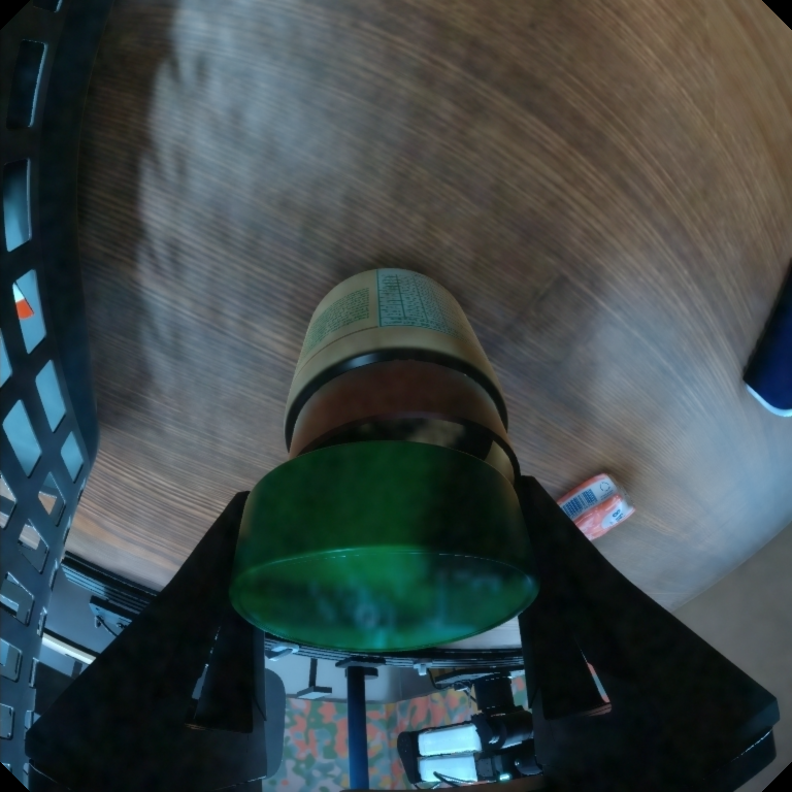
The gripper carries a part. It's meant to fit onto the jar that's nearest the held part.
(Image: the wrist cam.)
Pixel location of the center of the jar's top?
(403, 503)
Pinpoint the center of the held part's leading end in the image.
(382, 537)
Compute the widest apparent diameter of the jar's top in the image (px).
240 px
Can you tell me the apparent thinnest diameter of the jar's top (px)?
144 px
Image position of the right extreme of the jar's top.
(519, 491)
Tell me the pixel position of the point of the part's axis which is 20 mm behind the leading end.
(386, 615)
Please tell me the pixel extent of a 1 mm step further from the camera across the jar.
2.4
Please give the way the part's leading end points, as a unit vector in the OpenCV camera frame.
[-0.06, -0.61, 0.79]
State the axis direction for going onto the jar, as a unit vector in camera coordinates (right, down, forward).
[-0.07, -0.60, 0.80]
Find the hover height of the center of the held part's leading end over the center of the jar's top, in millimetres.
7 mm
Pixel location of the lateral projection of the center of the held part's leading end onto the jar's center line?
(405, 528)
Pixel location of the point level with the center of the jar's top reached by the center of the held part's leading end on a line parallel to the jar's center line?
(381, 512)
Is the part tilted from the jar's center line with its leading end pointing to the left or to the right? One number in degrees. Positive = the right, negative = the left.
1
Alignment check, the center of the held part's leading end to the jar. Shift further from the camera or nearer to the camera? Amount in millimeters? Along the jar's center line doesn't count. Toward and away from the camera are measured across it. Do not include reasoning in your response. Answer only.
nearer, 3 mm
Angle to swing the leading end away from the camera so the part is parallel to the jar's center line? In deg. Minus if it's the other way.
0
